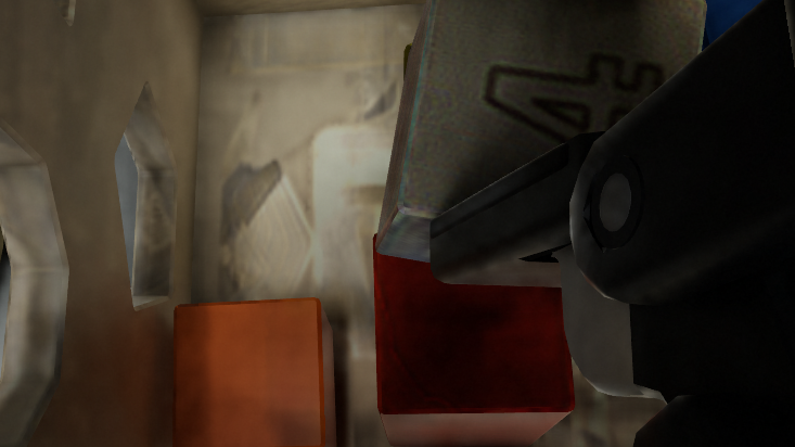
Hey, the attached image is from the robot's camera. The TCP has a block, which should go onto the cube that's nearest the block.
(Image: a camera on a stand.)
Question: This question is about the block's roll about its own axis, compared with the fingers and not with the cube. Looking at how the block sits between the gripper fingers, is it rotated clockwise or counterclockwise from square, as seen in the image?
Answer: Clockwise
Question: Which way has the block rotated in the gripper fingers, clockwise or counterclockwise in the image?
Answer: Clockwise
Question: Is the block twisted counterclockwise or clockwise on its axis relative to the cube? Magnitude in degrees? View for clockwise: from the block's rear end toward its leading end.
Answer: clockwise, 11 deg
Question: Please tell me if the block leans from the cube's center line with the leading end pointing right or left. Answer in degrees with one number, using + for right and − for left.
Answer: -9
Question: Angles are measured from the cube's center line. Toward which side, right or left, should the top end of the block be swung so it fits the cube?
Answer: left
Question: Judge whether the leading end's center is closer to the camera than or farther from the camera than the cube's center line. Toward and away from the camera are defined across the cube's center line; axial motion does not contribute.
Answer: farther
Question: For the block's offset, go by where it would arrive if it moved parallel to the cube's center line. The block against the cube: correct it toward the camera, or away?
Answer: toward the camera
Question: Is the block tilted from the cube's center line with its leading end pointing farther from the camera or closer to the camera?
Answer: farther
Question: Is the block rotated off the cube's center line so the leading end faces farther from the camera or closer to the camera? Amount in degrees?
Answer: farther, 5 deg
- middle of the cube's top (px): [470, 317]
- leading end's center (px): [498, 167]
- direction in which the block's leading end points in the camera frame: [0.05, 0.16, 0.99]
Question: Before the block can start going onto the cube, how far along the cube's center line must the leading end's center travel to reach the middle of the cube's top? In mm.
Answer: Hard to tell when looking along the axis: probably 14 to 30 mm. A look from the side would settle it.
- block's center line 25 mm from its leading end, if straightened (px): [516, 86]
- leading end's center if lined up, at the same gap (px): [477, 284]
